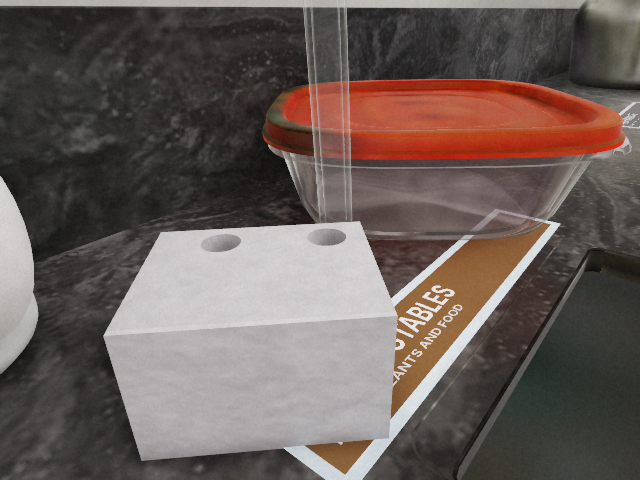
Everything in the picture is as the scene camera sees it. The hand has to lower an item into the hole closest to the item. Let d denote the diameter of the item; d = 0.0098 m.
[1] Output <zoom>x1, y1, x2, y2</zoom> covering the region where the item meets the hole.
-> <zoom>230, 100, 420, 290</zoom>
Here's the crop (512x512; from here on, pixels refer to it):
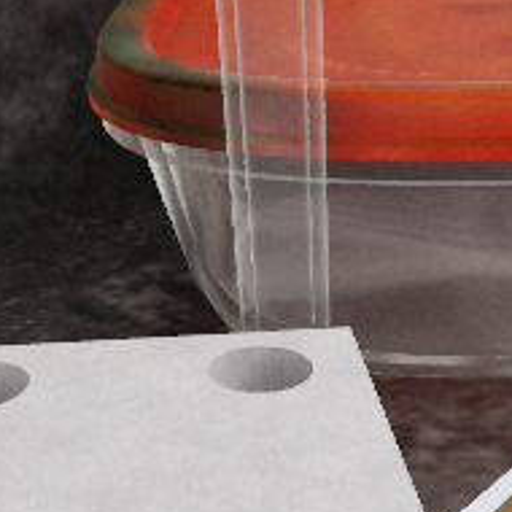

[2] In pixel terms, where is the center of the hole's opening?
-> [260, 368]

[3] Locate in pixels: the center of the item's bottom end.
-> [285, 320]

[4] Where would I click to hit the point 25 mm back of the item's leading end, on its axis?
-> [273, 98]

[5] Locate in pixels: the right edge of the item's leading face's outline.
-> [330, 317]

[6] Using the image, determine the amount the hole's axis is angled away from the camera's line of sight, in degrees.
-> 64°

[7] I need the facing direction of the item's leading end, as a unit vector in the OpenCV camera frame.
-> [0.06, 0.85, 0.53]

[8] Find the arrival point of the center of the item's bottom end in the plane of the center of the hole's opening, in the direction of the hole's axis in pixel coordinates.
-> [285, 343]

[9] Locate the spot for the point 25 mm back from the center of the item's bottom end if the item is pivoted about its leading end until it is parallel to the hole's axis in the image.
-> [284, 91]

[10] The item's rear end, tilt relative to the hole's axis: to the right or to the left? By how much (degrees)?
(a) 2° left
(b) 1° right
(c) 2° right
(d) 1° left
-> a

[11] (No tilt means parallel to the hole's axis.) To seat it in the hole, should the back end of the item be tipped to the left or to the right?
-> right

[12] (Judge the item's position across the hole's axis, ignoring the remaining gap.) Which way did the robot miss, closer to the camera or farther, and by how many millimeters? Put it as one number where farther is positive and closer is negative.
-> +6.1 mm

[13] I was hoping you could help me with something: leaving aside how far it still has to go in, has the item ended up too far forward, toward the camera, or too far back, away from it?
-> back

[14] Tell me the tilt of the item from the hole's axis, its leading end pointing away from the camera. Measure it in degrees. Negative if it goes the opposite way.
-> +5

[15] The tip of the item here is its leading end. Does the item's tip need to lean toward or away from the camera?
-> It needs to lean toward the camera.

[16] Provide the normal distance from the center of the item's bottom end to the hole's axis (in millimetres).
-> 6.7 mm
